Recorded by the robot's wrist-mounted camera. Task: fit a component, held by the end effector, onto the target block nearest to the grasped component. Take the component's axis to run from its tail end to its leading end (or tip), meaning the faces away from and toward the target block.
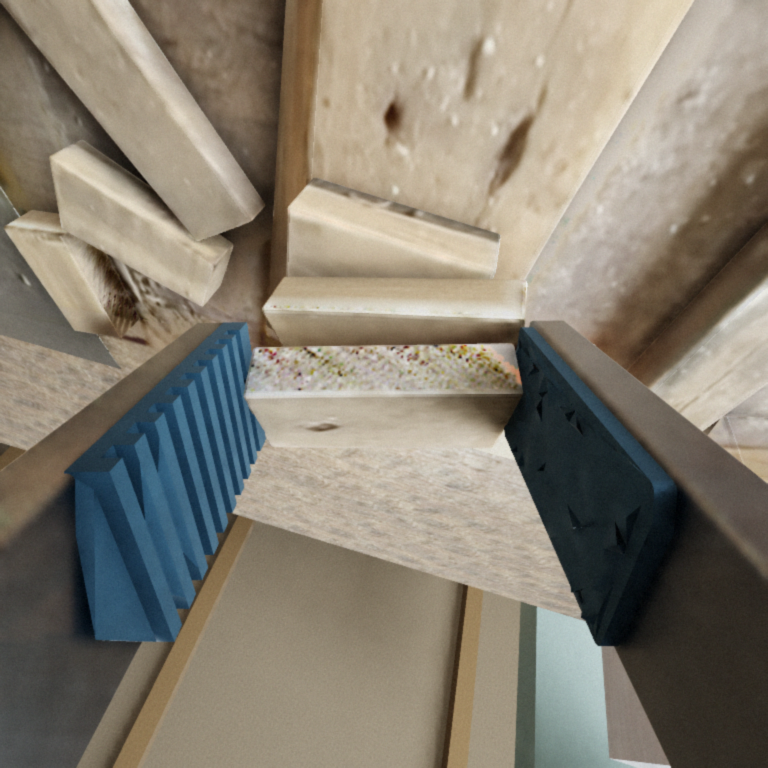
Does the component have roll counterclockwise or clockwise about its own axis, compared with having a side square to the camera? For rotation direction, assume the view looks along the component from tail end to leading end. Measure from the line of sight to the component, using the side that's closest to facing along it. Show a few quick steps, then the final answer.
Across its leading end, its midline runs from x=263, y=377 to x=500, y=377
Square to the camera, that would run from x=261, y=374 to x=498, y=380
So it's rolled about 3° counterclockwise
=> Counterclockwise
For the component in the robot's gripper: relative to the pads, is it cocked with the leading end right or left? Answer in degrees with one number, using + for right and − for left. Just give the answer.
1
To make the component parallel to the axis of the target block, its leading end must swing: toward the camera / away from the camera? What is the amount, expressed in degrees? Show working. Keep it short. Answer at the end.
Leading end at x=380, y=377
10 mm back along its center line: x=379, y=423
If it were straight, that would be at x=366, y=416
The difference has a component of 4.0 px away from the camera
At about 3.06 px/mm, that's 4.0 / 3.06 = 1.3 mm
Its tail end leans asin(1.3 / 10) = 7° that way, so its leading end points toward the camera
=> Away, 7°
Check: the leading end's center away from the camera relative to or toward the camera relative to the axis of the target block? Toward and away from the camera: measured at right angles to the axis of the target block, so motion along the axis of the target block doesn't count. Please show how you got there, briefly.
Leading end at x=380, y=377, target block at x=389, y=354
Gap along the axis ≈ 7.5 mm
Pushed straight on, it lands at x=389, y=351
Its miss has a component of 3.1 px toward the camera
Scale that way ≈ 3.28 px/mm
Offset = 3.1 / 3.28 = 0.9 mm
=> Toward
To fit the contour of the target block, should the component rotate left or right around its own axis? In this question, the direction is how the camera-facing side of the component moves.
Left
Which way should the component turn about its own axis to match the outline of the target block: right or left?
Left
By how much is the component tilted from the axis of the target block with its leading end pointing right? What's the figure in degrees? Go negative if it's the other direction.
-15
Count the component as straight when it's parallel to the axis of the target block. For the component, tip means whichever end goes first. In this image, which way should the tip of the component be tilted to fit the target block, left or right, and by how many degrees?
Right, 15 degrees
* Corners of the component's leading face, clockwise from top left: x=245, y=342, x=514, y=341, x=489, y=405, x=278, y=404
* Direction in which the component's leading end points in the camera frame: [0.02, -0.86, 0.50]
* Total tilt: 17°
